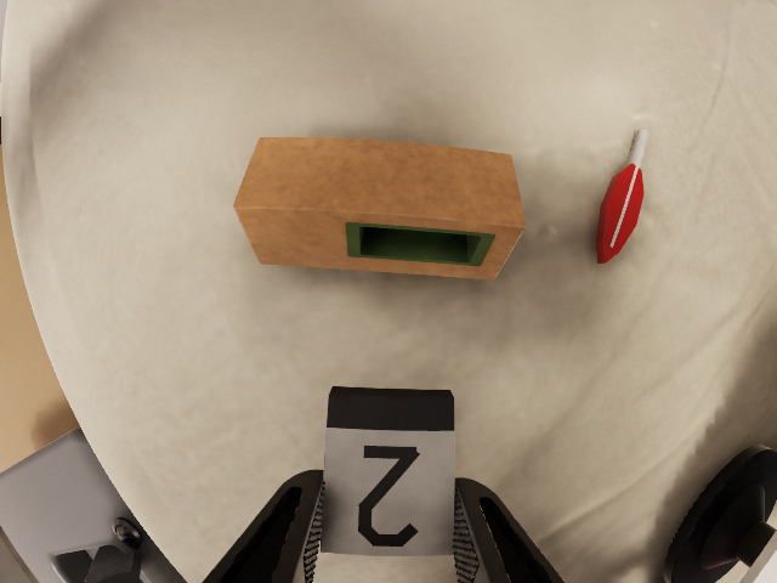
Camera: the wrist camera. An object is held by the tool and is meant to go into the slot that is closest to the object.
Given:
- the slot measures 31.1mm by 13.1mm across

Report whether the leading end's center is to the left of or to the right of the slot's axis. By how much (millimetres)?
Left, 5.3 mm

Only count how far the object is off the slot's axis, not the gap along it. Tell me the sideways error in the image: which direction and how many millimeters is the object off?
Left, 5.3 mm

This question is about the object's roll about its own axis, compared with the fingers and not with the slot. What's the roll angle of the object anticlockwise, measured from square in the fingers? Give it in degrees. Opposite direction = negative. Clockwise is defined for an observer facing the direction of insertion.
1

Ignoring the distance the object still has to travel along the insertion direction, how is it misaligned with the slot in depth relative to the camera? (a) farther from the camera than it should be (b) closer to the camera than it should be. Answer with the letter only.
b

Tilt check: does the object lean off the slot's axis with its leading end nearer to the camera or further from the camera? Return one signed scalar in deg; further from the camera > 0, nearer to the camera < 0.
0
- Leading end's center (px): [391, 391]
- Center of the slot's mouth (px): [418, 245]
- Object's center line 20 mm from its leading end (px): [388, 483]
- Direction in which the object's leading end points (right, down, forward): [0.03, -0.89, 0.46]
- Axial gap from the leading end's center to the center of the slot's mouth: 39.2 mm
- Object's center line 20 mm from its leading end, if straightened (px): [386, 483]
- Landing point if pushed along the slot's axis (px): [398, 240]
